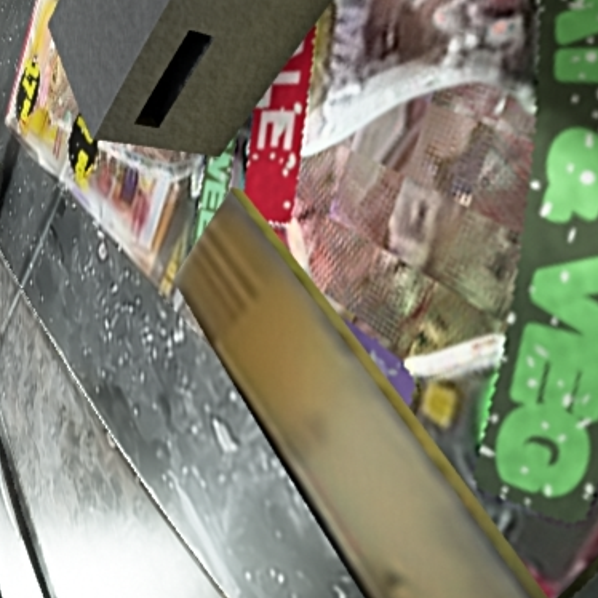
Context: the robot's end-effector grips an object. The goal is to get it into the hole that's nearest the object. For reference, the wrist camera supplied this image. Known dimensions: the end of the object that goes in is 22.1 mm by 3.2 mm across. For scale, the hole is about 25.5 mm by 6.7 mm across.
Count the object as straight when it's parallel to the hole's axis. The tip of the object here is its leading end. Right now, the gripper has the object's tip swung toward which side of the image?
Left

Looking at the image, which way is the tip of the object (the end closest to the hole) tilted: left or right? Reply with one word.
left

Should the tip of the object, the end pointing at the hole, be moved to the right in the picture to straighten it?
Yes

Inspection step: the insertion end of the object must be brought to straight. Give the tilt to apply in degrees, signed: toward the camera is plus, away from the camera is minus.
7°

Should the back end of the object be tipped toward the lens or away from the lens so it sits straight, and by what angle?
Away from the lens, 7°

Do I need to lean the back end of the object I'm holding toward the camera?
No.

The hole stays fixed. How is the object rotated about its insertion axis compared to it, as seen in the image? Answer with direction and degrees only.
clockwise 5 degrees

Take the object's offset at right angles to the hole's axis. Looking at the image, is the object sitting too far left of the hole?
Yes

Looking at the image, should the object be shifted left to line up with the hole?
No

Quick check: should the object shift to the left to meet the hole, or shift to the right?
It should shift to the right.

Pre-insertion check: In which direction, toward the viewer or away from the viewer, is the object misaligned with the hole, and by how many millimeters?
Away from the viewer, 5.1 mm

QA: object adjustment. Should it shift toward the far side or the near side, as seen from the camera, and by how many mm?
Near side, 5.1 mm
